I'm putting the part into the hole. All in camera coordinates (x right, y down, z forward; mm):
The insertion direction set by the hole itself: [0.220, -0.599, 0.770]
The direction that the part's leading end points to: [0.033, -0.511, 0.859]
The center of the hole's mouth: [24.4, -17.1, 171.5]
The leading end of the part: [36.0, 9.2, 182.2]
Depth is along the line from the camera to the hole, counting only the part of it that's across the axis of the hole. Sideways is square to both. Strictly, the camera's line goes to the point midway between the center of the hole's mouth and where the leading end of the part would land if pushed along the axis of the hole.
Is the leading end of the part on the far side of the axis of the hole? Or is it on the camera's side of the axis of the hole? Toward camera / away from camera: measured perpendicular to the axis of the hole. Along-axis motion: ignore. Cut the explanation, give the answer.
Far side
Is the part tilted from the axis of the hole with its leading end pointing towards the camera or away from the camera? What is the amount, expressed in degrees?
Away, 7°
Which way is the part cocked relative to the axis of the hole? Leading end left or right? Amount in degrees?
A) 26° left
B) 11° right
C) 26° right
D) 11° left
D
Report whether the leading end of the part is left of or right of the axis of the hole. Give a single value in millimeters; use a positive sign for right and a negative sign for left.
13.4
